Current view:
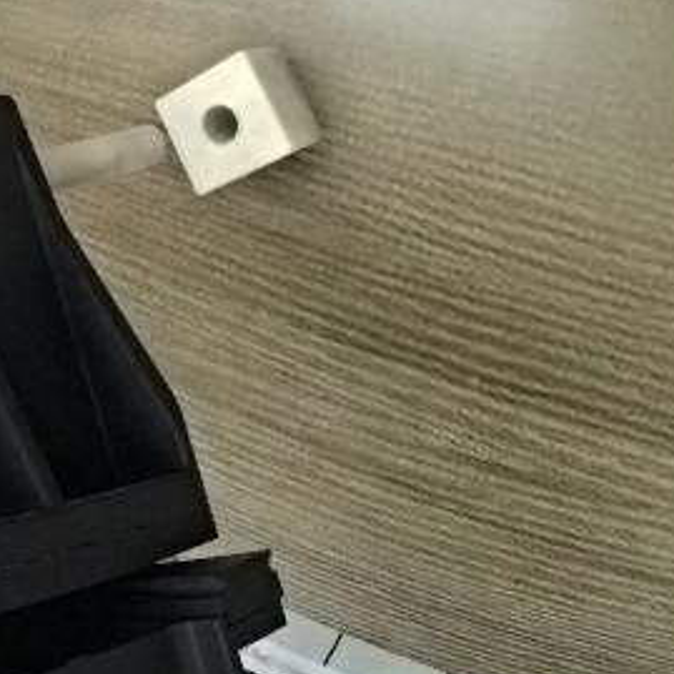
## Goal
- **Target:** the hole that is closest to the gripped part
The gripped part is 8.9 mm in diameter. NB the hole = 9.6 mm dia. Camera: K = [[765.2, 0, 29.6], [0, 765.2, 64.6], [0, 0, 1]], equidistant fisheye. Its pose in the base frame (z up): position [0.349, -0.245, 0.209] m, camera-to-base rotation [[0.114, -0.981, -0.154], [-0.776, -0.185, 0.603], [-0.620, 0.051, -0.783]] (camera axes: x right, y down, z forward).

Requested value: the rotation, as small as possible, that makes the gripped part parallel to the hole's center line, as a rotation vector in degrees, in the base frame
[13, 6, 0]
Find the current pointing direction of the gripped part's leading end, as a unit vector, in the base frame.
[0.11, -0.23, -0.97]
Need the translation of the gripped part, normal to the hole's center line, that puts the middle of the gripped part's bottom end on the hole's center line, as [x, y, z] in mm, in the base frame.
[-0.1, -0.1, 0.0]
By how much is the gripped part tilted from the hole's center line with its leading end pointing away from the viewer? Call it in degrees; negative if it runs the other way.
-15
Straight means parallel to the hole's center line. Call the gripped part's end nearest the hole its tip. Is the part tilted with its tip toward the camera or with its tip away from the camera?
It's tilted 15° with its tip toward the camera.
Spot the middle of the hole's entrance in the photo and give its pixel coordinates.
(219, 125)
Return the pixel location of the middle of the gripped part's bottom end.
(151, 144)
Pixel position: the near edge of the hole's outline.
(237, 119)
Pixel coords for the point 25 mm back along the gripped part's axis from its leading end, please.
(64, 167)
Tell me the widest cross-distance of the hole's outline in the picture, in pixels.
40 px
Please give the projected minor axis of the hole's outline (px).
35 px
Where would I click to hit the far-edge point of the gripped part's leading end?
(137, 147)
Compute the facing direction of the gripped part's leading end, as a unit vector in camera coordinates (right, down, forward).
[0.79, -0.12, 0.60]
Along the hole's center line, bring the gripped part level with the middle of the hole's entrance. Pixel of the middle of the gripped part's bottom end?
(219, 124)
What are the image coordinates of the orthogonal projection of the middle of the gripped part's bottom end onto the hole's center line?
(151, 144)
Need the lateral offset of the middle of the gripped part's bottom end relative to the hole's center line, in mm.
0.2 mm
